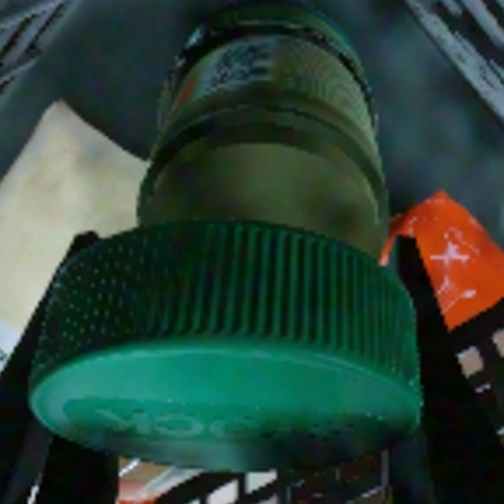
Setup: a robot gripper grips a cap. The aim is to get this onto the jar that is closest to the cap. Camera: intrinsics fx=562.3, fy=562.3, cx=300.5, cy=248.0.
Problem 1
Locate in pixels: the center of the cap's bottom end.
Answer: [237, 324]
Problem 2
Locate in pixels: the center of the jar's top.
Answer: [262, 252]
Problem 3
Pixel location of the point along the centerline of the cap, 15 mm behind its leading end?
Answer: [231, 399]
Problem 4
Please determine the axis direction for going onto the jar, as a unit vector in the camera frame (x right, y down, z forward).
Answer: [0.00, -0.61, 0.79]
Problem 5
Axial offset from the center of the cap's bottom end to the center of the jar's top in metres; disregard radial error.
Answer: 0.032 m
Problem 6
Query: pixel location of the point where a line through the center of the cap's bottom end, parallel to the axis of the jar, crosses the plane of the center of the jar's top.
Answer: [249, 227]
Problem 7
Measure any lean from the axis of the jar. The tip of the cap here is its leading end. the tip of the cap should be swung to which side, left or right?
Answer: right
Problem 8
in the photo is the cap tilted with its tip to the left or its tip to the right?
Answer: left
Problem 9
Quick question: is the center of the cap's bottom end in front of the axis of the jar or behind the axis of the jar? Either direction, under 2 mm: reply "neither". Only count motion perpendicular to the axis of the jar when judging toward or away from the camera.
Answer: in front
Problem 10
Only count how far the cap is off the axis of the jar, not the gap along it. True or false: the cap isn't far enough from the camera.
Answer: True
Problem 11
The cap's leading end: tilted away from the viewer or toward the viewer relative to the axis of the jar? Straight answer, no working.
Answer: toward
